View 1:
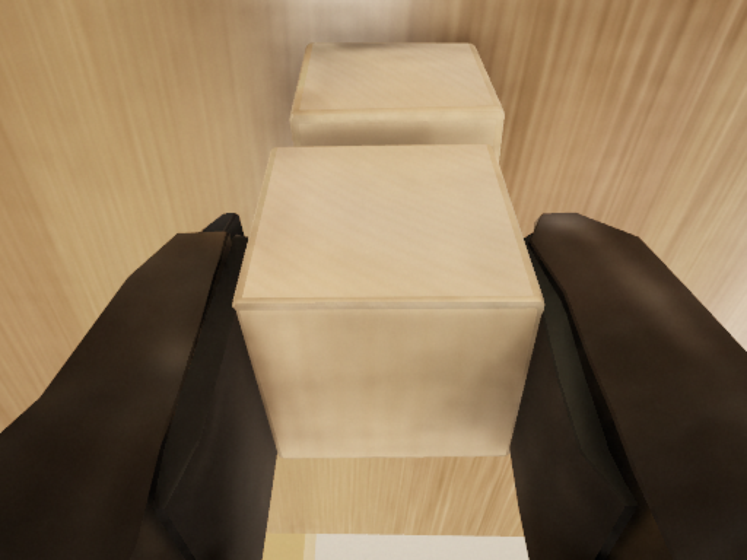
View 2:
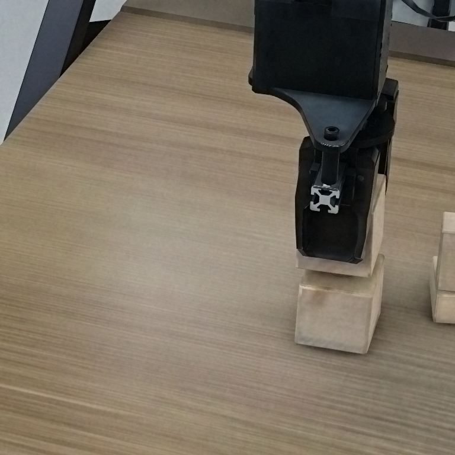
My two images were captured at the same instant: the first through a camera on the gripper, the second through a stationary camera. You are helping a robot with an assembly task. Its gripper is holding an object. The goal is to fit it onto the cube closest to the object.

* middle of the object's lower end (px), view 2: (339, 253)
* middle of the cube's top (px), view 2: (342, 268)
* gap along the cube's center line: 6 mm
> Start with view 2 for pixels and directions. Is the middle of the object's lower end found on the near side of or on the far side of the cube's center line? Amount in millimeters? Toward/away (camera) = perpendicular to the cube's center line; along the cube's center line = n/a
far side, 2 mm
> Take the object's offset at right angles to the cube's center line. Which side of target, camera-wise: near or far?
Far.
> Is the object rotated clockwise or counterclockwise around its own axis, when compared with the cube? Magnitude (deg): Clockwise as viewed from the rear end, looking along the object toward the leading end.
0 deg
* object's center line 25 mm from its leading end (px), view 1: (388, 357)
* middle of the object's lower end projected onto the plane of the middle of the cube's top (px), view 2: (338, 264)
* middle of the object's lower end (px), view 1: (386, 231)
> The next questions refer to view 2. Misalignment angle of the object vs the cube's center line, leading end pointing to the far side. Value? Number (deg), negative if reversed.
-1
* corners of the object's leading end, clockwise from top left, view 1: (269, 146), (498, 138), (478, 299), (298, 303)
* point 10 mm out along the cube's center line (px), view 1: (401, 237)
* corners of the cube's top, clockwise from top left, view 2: (313, 241), (385, 252), (373, 296), (298, 284)
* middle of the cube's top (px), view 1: (398, 199)
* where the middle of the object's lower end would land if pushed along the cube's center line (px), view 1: (385, 210)
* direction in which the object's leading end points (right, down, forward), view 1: [0.01, -0.67, 0.74]
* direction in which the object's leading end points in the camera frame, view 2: [-0.02, 0.85, 0.53]
